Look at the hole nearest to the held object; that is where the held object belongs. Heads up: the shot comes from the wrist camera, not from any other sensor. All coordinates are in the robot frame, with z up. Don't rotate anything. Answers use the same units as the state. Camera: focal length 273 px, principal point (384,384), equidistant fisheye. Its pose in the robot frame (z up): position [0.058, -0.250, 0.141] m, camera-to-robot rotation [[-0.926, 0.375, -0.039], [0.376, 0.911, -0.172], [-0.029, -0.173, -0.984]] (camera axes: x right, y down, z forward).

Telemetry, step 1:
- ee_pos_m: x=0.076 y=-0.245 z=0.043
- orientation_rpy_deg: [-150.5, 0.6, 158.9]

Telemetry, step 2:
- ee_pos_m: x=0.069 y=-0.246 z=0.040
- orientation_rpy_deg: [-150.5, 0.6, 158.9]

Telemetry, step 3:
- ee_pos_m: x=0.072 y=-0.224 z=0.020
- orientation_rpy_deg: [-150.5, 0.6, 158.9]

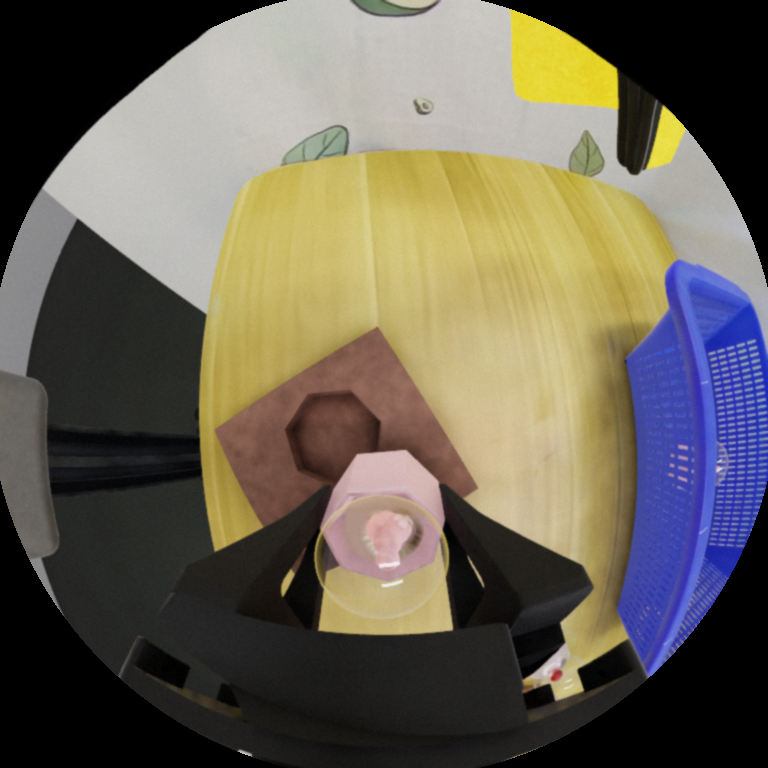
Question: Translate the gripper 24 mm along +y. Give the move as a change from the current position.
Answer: x=0.000 y=0.024 z=0.000
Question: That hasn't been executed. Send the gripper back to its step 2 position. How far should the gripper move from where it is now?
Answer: x=-0.003 y=-0.022 z=0.020
